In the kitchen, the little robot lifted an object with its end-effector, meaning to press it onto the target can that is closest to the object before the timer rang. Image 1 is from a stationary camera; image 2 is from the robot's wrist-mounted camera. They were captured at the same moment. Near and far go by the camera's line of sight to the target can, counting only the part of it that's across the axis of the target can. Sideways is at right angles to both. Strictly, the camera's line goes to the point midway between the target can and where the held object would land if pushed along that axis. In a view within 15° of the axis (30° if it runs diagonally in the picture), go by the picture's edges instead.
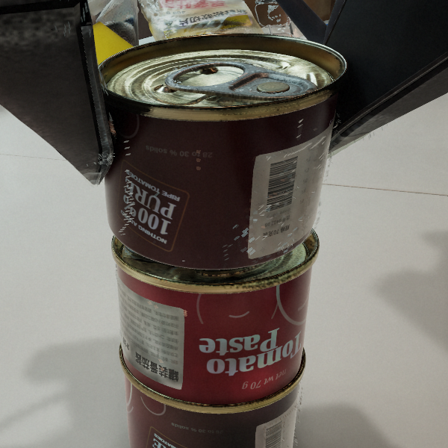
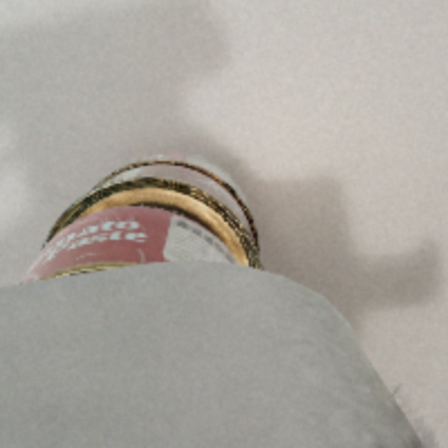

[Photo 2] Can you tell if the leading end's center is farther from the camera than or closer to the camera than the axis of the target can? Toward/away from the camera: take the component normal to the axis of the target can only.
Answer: farther
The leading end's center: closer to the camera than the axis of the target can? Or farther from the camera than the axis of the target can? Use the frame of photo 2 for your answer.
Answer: farther
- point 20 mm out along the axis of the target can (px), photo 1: [212, 164]
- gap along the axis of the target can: 6.5 mm
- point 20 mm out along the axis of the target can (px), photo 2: [138, 321]
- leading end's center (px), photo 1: [208, 217]
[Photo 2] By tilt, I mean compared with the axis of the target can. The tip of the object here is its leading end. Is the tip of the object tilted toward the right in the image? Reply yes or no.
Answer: no
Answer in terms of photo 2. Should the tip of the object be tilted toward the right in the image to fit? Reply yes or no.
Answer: yes
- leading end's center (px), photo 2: [140, 314]
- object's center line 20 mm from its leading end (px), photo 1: [213, 145]
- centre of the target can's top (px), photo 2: [148, 295]
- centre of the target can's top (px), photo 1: [210, 236]
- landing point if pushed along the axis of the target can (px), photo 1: [208, 240]
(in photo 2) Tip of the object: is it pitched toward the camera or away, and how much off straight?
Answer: Toward, 7°
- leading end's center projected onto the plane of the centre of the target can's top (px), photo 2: [144, 306]
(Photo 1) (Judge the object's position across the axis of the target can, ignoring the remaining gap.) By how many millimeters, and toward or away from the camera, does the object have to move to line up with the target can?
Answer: 2.9 mm away from the camera.
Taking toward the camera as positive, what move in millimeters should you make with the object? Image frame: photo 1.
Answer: -2.9 mm
